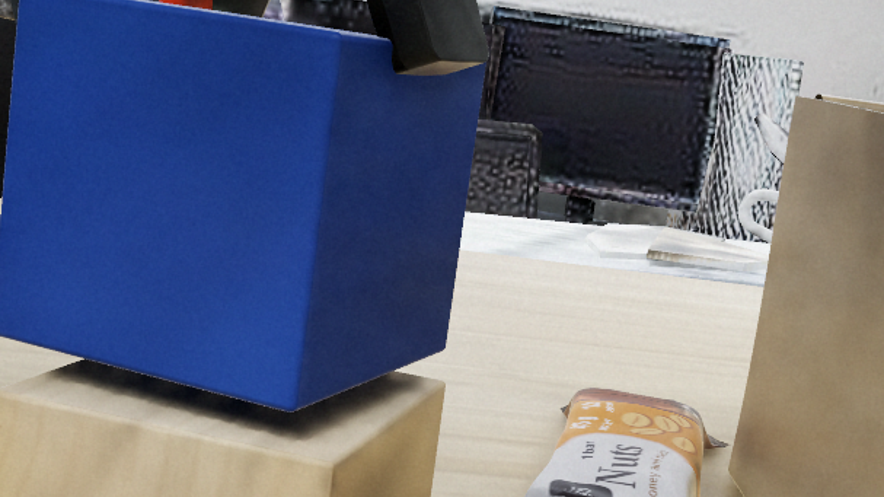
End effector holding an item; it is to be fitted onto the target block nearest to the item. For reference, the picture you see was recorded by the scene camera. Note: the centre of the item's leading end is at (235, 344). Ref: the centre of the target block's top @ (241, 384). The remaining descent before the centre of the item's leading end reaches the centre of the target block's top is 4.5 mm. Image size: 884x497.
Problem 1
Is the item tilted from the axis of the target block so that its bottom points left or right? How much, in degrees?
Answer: 0 deg

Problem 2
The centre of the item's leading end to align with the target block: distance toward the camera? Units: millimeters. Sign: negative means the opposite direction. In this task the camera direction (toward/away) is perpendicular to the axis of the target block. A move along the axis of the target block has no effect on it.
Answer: +6.5

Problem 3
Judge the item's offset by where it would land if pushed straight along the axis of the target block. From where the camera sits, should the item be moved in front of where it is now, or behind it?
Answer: in front

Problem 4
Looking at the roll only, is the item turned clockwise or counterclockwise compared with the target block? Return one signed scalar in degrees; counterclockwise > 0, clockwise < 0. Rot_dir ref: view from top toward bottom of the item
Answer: -7

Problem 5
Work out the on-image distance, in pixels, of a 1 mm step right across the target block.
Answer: 6.7

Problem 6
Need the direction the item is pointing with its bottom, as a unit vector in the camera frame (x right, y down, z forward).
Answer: [-0.15, 0.98, 0.15]

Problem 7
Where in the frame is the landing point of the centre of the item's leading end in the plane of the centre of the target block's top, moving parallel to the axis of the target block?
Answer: (232, 372)

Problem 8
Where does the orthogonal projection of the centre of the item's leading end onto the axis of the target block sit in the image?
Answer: (245, 356)
